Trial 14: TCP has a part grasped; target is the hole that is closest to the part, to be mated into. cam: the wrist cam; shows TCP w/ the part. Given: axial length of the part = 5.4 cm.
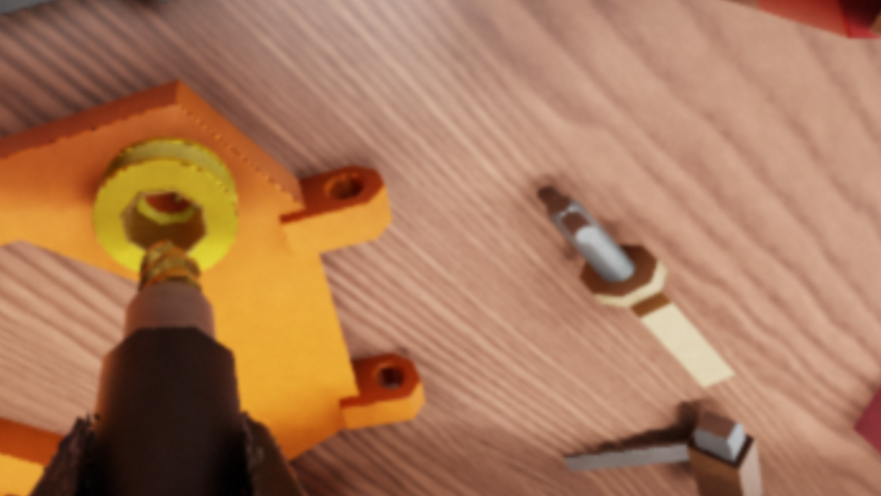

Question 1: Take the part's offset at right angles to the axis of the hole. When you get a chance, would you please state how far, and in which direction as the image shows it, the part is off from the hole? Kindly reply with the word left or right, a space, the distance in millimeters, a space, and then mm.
right 2 mm
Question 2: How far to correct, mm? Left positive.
2 mm
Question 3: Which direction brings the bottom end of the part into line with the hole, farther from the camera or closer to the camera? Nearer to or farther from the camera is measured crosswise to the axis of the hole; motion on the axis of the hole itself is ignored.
farther
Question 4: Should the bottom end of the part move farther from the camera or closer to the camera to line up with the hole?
farther
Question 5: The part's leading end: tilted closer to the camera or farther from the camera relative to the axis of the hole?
farther
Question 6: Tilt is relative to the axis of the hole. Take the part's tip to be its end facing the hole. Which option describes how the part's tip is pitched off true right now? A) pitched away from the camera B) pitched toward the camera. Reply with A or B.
A
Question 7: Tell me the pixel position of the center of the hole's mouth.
(164, 225)
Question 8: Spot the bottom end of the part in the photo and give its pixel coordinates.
(170, 260)
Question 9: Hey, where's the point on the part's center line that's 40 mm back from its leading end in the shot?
(169, 443)
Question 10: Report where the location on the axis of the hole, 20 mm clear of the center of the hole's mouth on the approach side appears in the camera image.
(157, 287)
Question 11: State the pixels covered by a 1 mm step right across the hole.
4.3
